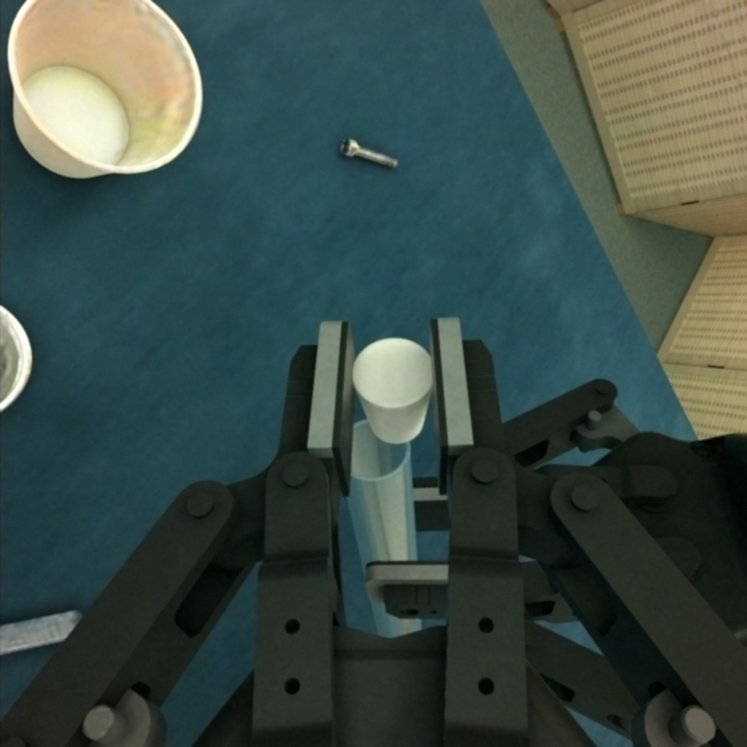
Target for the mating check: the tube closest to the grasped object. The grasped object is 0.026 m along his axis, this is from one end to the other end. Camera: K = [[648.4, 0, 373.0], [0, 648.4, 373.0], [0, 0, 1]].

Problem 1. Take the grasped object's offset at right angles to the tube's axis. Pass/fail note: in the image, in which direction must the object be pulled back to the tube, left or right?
Left
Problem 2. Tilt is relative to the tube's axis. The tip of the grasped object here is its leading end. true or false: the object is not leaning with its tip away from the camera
false
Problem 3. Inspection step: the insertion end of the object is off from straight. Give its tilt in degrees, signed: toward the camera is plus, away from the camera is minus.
-6.9°
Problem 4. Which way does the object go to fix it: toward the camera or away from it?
Toward the camera, 4.7 mm.
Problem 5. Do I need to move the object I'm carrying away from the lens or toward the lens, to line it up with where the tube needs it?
I need to move it toward the lens.
